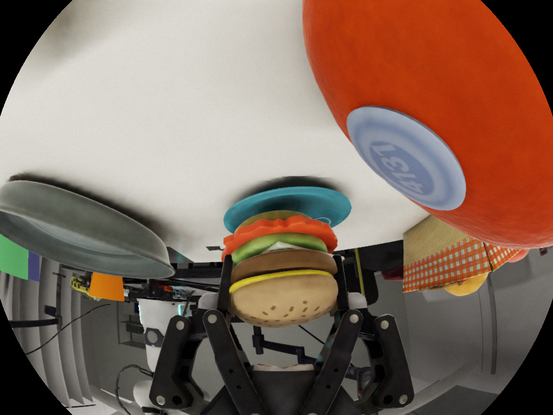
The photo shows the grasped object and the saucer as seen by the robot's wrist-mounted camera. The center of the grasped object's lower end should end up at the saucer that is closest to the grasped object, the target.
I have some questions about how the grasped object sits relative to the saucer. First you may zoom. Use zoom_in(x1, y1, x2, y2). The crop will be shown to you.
zoom_in(140, 140, 390, 390)
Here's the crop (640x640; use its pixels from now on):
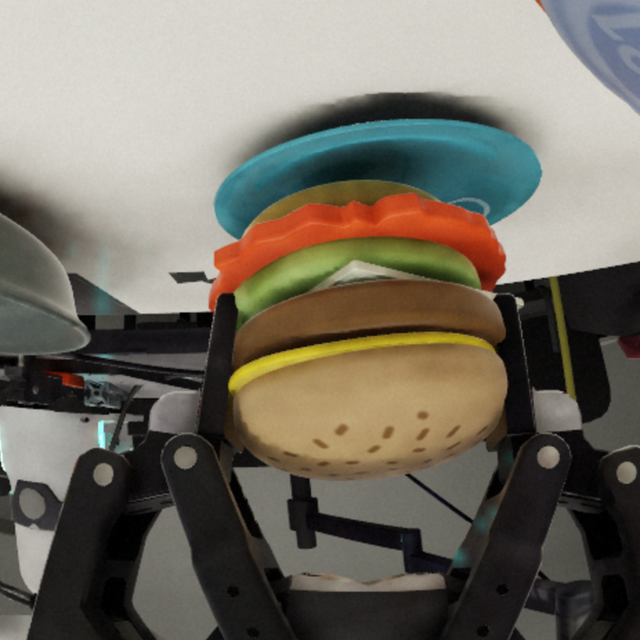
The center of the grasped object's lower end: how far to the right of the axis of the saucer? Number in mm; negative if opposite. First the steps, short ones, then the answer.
Leading end at (348, 241), saucer at (383, 208)
Gap along the axis ≈ 10.2 mm
Pushed straight in, it lands at (345, 208)
Its miss has a component of 38.3 px to the left
Scale that way ≈ 3.37 px/mm
Offset = 38.3 / 3.37 = 11.4 mm
Final answer: -11.4
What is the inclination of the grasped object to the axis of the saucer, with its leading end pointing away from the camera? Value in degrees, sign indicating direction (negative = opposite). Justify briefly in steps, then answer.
If it were straight, the grasped object would be seen about 72° from end-on
It's seen about 57° from end-on
Its back end leans 72 - 57 = 15° nearer to the camera, so its leading end points further from the camera
Final answer: 15
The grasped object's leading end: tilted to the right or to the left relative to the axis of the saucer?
left
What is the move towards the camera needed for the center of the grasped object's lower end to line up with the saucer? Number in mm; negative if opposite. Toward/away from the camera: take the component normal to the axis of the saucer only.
-3.7
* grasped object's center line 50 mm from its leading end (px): (370, 412)
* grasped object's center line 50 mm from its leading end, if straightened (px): (367, 418)
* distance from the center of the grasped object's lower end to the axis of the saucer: 12.0 mm
